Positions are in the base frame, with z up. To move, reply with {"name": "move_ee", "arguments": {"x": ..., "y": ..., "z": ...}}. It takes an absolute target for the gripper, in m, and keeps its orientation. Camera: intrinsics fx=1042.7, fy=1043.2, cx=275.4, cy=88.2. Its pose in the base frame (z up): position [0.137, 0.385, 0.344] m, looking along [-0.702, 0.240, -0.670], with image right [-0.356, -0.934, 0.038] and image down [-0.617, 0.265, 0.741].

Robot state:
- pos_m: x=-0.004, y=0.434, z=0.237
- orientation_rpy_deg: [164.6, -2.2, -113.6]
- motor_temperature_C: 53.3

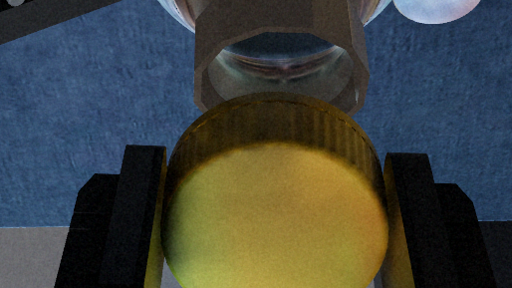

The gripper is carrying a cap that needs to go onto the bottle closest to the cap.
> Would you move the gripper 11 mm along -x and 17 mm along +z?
{"name": "move_ee", "arguments": {"x": -0.015, "y": 0.434, "z": 0.254}}

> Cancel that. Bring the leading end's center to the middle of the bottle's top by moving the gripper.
{"name": "move_ee", "arguments": {"x": 0.001, "y": 0.430, "z": 0.219}}

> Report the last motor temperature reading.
53.3 C
